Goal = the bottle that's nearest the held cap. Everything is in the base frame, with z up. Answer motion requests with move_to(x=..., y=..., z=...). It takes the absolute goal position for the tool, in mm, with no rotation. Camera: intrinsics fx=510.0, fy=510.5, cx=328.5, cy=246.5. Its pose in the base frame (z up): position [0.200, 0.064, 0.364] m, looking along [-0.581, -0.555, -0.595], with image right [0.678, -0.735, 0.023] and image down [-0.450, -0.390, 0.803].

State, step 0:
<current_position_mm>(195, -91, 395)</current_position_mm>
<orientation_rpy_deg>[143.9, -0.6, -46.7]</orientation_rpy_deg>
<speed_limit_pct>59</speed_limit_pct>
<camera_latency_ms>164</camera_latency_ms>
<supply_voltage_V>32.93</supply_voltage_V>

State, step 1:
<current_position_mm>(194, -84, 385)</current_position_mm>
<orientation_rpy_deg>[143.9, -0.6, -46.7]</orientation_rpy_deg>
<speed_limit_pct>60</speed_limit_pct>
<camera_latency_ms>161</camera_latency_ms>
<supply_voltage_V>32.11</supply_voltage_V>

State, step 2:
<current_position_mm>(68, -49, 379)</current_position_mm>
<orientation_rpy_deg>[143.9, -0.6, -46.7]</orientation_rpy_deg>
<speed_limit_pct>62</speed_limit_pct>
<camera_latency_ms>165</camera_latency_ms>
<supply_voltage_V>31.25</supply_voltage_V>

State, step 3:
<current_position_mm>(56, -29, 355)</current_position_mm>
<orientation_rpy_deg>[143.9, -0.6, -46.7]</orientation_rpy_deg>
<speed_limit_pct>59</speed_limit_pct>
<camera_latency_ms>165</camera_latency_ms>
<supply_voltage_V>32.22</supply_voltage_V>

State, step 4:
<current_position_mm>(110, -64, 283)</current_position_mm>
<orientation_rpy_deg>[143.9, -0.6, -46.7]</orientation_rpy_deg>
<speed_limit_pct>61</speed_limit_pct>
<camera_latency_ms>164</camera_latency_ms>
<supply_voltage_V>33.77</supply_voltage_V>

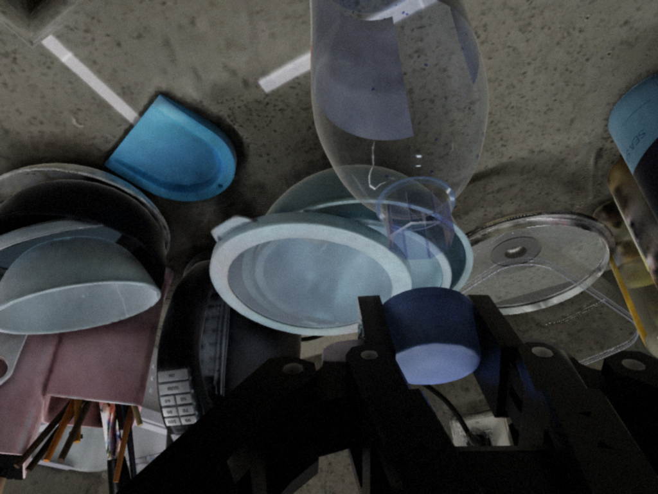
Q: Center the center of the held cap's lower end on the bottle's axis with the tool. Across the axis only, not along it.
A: move_to(x=110, y=-68, z=283)

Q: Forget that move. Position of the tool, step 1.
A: (194, -84, 385)
